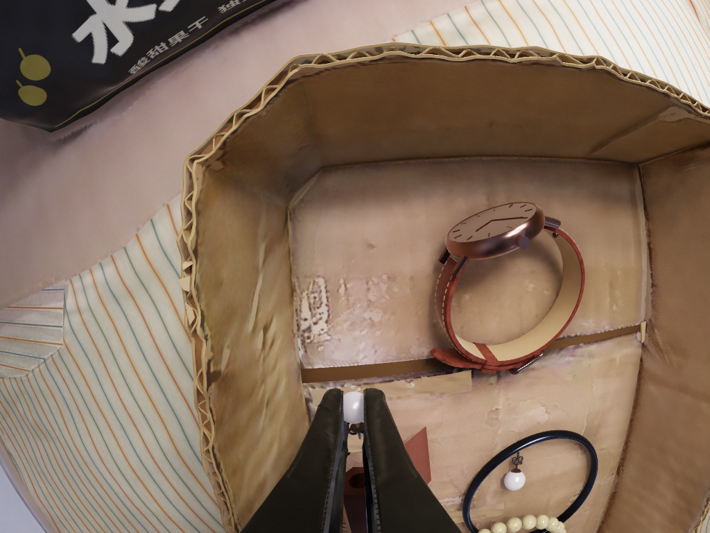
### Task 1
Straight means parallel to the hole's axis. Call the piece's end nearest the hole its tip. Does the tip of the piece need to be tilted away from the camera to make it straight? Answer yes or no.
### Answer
no
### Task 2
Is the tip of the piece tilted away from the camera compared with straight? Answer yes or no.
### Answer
yes
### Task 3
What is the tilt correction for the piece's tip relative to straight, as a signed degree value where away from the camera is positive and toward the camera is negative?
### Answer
-15°
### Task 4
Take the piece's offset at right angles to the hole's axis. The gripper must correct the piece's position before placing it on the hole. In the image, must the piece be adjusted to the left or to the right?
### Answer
To the left
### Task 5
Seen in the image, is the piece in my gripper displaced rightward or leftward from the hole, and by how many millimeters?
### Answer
Rightward, 2.4 mm
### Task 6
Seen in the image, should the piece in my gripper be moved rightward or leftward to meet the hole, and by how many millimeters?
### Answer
Leftward, 2.4 mm
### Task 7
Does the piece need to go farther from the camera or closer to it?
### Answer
Closer to the camera, by 1.6 mm.
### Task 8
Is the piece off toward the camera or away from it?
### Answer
away
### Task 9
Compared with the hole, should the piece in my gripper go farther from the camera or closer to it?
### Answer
It should go closer to the camera.
